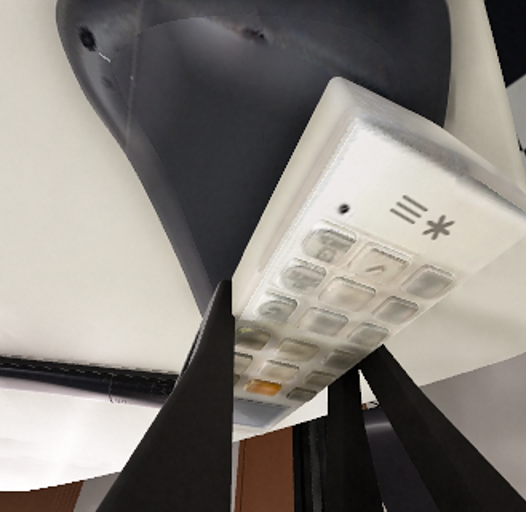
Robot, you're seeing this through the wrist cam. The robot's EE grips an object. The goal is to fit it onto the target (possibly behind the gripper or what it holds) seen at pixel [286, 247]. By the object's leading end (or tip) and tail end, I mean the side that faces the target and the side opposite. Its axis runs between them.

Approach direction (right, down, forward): [0.00, -0.74, 0.67]
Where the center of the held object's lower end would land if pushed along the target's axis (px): [286, 293]
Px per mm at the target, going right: 3.3
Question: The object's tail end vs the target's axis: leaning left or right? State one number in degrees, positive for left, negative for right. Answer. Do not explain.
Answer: -1.3
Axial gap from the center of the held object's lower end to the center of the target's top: 5.9 mm
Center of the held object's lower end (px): [286, 307]
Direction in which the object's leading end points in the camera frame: [-0.02, -0.69, 0.73]
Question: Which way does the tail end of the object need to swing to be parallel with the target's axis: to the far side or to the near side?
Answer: Far side
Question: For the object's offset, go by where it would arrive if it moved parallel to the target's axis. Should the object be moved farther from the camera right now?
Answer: No
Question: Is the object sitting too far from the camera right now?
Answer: Yes
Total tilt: 4.5 degrees
